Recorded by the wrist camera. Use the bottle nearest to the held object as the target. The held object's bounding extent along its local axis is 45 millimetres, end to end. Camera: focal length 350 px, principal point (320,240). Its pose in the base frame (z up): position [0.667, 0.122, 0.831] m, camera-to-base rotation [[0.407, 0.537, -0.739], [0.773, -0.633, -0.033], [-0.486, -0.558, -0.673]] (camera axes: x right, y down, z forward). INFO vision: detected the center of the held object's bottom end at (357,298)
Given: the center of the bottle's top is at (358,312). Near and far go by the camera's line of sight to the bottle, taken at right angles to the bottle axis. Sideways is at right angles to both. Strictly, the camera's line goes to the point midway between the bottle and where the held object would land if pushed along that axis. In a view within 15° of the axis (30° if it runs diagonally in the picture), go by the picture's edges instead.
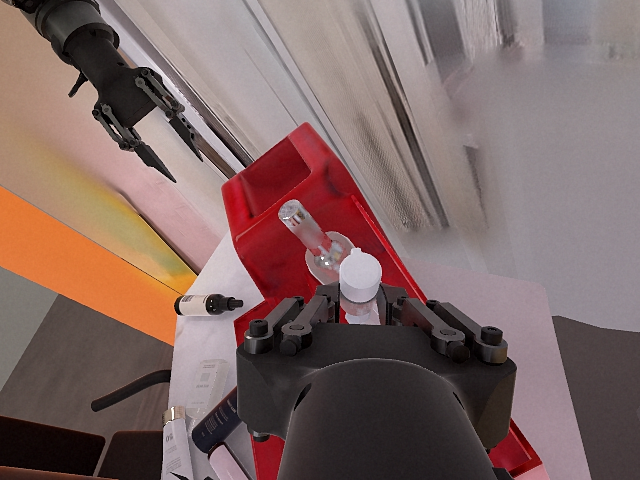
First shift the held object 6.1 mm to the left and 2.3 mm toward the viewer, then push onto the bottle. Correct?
Not yet. Tilt the held object's back end 16° to the left and 23° away from the viewer, pivoting on its leading end. Then make that move, and guide it straight on.
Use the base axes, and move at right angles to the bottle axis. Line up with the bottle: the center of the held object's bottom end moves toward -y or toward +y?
-y
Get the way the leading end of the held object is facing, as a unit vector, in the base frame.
[-0.34, -0.32, -0.88]
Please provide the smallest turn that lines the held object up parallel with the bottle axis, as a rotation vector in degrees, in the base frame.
[19, -21, 0]
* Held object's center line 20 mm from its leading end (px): (358,287)
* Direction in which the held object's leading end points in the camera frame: [0.04, 0.51, 0.86]
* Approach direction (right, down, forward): [0.49, 0.56, 0.67]
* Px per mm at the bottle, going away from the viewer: 1.2
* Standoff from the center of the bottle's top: 9.3 mm
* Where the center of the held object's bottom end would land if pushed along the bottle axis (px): (362,304)
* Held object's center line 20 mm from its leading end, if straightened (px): (344,284)
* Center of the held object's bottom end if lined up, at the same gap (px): (352,306)
